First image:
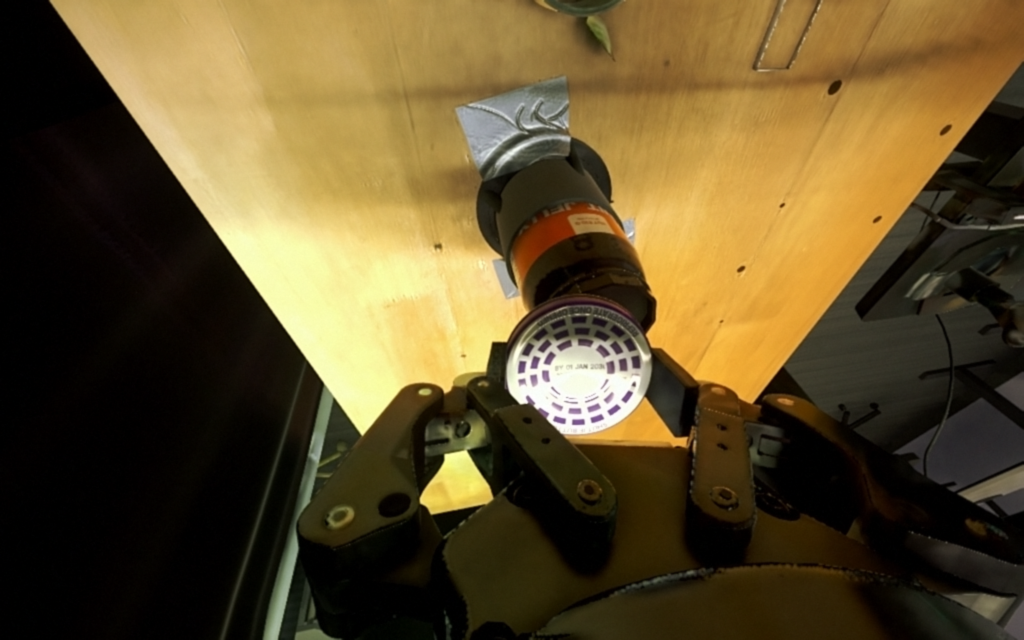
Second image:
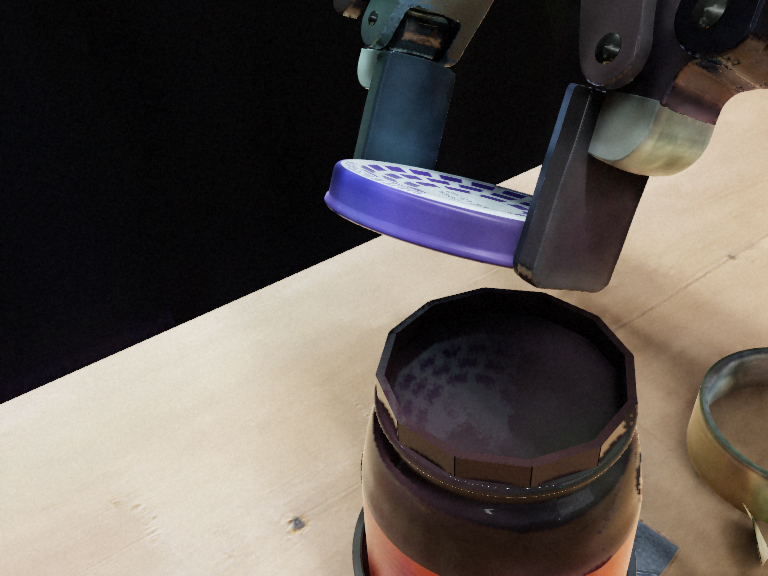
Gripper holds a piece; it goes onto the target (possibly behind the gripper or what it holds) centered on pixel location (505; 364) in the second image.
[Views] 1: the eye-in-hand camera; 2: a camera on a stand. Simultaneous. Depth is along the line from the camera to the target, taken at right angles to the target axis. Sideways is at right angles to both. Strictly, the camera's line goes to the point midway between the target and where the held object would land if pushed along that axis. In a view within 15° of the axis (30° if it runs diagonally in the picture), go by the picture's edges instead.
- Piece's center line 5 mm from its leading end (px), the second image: (467, 210)
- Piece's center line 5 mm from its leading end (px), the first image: (577, 369)
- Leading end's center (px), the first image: (575, 364)

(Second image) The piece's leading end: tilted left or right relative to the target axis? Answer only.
Left
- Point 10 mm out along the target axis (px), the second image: (507, 331)
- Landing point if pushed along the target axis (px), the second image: (461, 310)

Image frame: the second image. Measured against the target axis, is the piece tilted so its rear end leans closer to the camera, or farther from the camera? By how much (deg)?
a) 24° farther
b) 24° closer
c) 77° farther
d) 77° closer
a

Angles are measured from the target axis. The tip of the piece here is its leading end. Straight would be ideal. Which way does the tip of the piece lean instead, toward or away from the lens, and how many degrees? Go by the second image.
Toward the lens, 24°
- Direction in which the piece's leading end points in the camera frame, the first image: [0.00, -0.34, 0.94]

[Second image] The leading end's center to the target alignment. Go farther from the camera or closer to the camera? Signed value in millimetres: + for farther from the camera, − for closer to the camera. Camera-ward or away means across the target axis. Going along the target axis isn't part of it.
-20
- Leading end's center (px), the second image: (462, 230)
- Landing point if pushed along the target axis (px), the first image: (561, 327)
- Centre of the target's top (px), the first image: (601, 327)
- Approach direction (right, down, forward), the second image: [0.05, 0.80, 0.60]
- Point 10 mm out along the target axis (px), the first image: (608, 342)
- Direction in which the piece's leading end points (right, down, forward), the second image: [-0.22, 0.94, 0.25]
